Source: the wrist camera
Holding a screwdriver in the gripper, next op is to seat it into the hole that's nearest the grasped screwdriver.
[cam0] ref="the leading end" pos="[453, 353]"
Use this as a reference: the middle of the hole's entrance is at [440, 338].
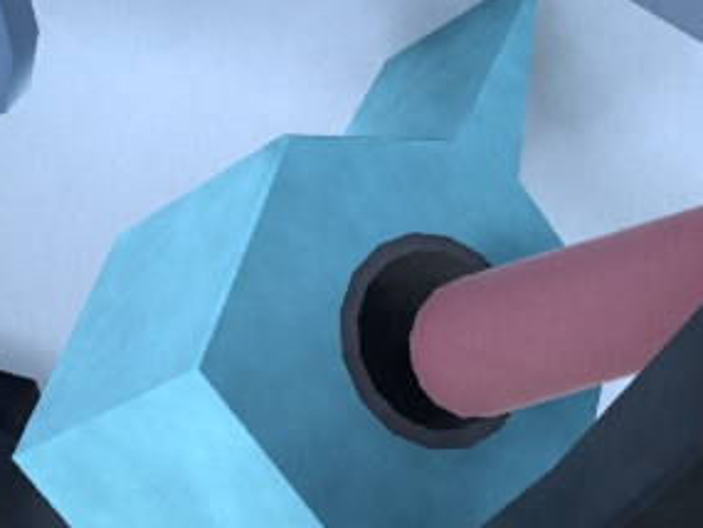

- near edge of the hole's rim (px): [364, 369]
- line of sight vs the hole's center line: 40°
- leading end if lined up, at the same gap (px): [450, 334]
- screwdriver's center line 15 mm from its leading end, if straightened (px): [574, 303]
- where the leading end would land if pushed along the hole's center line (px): [443, 358]
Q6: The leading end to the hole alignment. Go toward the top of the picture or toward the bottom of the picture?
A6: up
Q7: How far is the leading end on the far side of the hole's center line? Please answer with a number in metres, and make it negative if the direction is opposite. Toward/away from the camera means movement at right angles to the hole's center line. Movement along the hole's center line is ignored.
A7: 0.000
